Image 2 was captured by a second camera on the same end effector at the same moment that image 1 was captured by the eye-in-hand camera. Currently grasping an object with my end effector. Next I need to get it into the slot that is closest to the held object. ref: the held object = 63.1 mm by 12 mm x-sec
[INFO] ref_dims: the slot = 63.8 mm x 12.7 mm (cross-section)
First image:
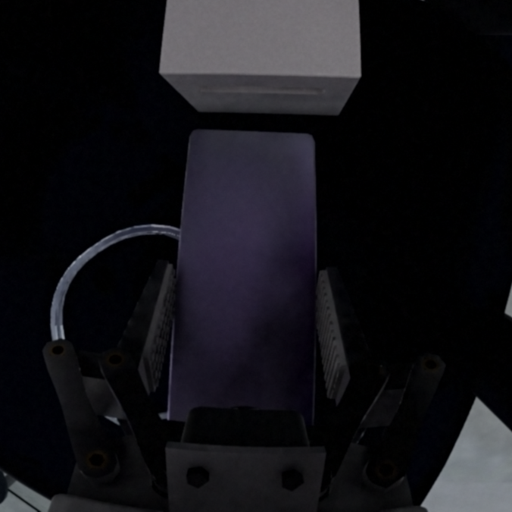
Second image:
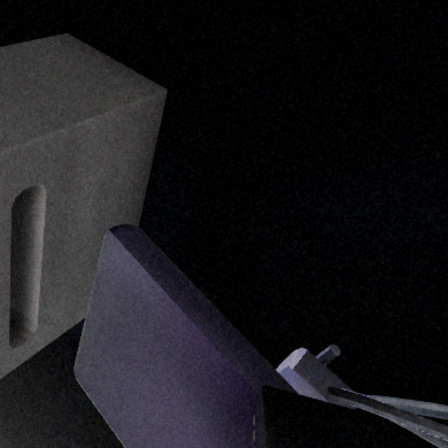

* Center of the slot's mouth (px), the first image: (260, 89)
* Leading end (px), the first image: (252, 133)
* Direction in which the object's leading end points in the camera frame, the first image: [0.04, -0.90, 0.43]
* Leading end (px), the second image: (98, 302)
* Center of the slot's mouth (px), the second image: (26, 275)
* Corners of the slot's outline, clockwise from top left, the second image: (11, 195), (47, 179), (36, 333), (9, 353)
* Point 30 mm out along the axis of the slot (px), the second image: (101, 328)
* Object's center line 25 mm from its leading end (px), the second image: (142, 356)
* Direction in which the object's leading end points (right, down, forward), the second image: [-0.60, -0.65, 0.46]
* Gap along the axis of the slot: 20.2 mm
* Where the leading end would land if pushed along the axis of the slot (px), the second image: (51, 269)
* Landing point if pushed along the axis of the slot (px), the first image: (254, 94)
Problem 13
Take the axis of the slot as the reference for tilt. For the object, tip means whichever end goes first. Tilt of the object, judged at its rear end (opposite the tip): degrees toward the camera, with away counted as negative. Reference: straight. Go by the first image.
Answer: 19°
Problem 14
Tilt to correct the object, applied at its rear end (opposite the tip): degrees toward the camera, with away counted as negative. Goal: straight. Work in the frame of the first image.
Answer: -19°
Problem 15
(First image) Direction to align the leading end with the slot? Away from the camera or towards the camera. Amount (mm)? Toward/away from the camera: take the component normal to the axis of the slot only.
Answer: 11.1 mm towards
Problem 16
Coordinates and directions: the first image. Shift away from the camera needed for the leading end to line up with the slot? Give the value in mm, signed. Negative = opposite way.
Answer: -11.1
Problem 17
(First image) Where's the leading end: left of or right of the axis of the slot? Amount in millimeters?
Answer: 2.9 mm left
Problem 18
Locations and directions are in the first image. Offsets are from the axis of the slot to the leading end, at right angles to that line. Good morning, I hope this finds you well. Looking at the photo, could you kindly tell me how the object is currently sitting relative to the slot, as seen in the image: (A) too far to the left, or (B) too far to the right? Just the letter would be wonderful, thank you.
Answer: A
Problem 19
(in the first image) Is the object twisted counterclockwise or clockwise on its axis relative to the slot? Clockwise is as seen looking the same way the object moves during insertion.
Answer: Clockwise
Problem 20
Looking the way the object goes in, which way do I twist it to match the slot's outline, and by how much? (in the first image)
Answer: Counterclockwise, 5°
